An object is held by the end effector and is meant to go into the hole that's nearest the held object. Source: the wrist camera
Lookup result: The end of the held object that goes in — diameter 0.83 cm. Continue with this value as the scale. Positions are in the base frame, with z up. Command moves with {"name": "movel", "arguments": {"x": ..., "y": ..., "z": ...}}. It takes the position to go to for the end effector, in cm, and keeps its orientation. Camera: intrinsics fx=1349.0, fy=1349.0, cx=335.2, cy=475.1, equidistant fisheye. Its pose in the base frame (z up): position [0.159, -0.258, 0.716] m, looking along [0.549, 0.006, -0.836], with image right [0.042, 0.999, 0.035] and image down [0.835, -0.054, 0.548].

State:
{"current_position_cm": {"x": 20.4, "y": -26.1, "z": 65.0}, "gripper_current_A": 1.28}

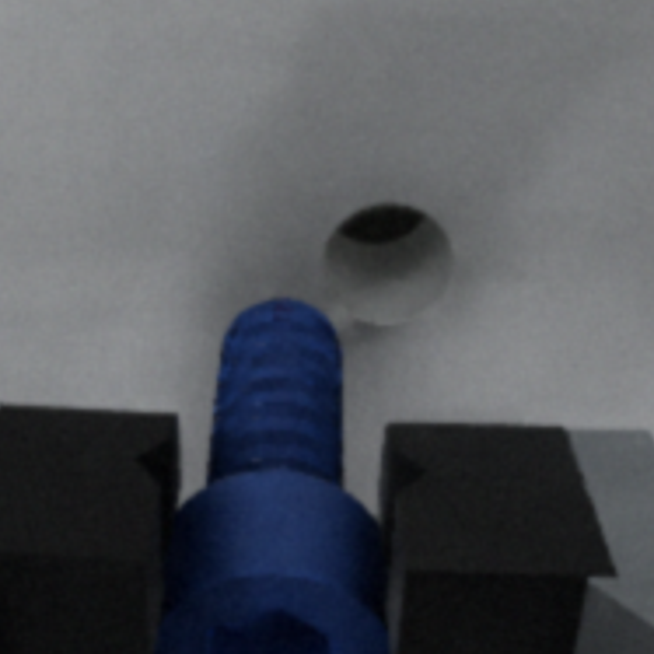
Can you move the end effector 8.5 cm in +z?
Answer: {"name": "movel", "arguments": {"x": 20.4, "y": -26.1, "z": 73.5}}
